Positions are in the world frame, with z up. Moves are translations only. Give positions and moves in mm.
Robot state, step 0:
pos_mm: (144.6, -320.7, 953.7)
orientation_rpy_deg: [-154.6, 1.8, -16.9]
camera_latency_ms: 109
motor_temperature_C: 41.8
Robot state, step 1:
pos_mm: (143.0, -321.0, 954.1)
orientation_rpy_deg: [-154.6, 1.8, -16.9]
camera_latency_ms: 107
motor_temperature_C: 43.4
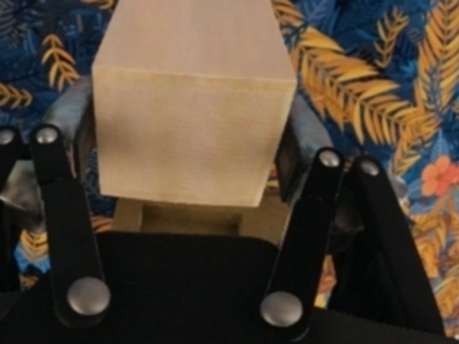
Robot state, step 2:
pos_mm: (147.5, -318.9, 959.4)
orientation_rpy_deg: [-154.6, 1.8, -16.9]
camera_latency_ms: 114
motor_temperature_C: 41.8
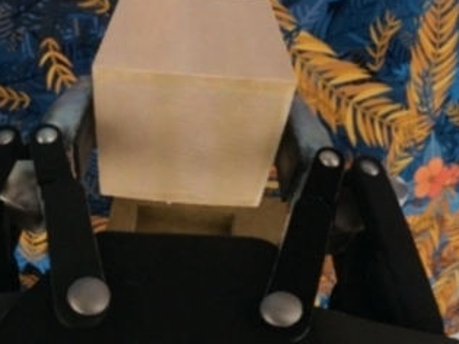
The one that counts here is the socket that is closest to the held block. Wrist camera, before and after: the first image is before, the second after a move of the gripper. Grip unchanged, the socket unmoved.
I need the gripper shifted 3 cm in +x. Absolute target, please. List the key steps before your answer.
Now at (147.5, -318.9, 959.4)
Move by (30.0, 0.0, 0.0)
x: 147.5 + 30.0 = 177.5
y: -318.9 + 0.0 = -318.9
z: 959.4 + 0.0 = 959.4
Answer: (177.5, -318.9, 959.4)
